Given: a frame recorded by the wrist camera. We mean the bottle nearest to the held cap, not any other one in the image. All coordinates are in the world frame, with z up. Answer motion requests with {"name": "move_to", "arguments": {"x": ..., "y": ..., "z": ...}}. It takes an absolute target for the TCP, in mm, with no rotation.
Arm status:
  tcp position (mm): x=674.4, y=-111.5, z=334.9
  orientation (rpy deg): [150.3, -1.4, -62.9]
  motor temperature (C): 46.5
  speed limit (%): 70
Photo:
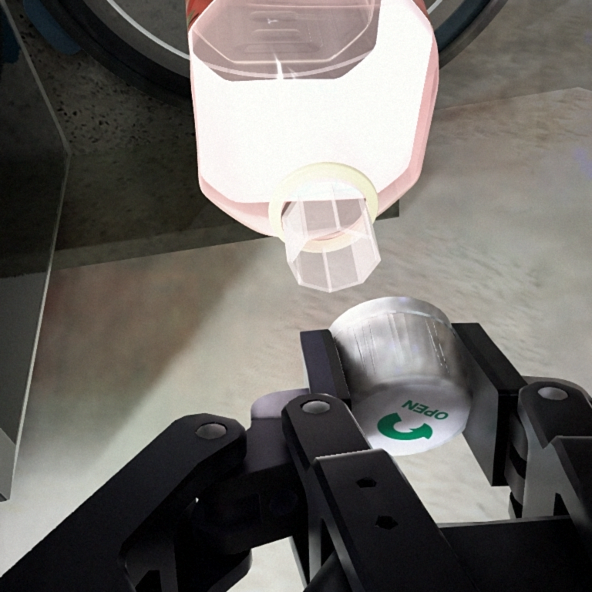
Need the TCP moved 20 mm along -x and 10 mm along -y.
{"name": "move_to", "arguments": {"x": 654.4, "y": -121.5, "z": 334.9}}
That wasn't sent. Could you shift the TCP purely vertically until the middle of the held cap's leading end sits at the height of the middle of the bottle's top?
{"name": "move_to", "arguments": {"x": 674.4, "y": -111.5, "z": 305.1}}
